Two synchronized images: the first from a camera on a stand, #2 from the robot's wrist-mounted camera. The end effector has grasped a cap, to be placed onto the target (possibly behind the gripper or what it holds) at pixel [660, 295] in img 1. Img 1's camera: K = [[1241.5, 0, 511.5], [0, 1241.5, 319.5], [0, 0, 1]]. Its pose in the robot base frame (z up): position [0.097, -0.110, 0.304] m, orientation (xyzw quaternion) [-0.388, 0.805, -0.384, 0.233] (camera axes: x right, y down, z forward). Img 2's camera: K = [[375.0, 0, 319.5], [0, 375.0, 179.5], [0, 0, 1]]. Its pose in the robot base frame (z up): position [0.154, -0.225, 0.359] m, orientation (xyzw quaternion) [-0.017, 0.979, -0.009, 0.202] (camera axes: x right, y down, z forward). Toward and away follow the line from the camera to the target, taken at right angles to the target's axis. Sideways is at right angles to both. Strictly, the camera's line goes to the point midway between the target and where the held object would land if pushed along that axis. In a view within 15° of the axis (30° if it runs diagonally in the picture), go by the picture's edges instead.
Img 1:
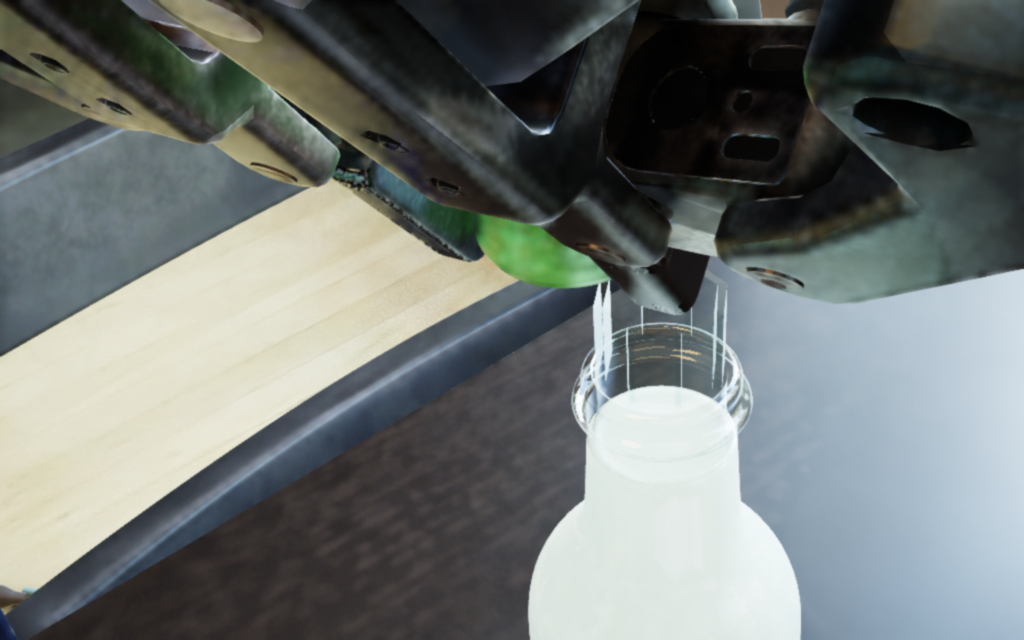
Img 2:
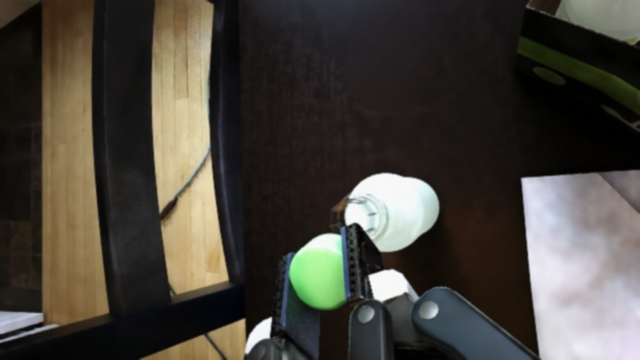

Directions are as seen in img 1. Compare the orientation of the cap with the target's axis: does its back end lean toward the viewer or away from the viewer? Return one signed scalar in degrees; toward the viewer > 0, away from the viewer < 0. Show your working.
If it were straight, the cap would be seen about 58° from end-on
It's seen about 49° from end-on
Its back end leans 58 - 49 = 9° toward the viewer, so its leading end points away from the viewer
Final answer: +9

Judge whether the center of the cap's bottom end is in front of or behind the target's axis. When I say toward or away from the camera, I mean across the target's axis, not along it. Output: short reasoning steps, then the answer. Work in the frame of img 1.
Img 1: leading end at [570, 224], target at [660, 295]
Img 2: leading end at [332, 263], target at [349, 221]
Let g be the gap along the axis, d the offset away from img 1's camera, and s the offset to the right in img 1
s ≈ -12.2 mm
In img 1 it looks 9.6 mm out along the axis: 0.81 g + 0.59 d + 0.02 s = 9.6
In img 2 it looks 15.2 mm across the axis (down is positive): -0.83 d - 0.56 s = 15.2
Solving: g = 19.5 mm, d = -10.1 mm
Final answer: In front

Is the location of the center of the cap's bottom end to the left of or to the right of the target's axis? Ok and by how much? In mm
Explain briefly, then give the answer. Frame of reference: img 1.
Leading end at [570, 224], target at [660, 295]
Gap along the axis ≈ 19.5 mm
Pushed straight on, it lands at [577, 340]
Its miss has a component of 84.2 px to the left
Scale that way ≈ 6.93 px/mm
Offset = 84.2 / 6.93 = 12.2 mm
Final answer: Left, 12.2 mm
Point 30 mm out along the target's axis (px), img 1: [658, 113]
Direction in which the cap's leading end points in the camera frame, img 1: [0.09, 0.69, 0.71]
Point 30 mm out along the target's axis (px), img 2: [323, 227]
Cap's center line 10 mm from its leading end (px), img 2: [326, 271]
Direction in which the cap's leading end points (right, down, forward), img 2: [0.29, -0.09, 0.95]
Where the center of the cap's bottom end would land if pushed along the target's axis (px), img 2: [348, 255]

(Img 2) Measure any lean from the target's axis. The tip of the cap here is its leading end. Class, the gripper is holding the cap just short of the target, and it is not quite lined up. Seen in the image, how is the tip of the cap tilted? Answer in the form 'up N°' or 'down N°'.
up 8°

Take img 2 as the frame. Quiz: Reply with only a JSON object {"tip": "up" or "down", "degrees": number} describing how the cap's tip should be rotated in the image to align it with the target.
{"tip": "down", "degrees": 8}

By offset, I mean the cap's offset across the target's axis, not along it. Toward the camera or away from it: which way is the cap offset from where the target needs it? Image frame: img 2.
Away
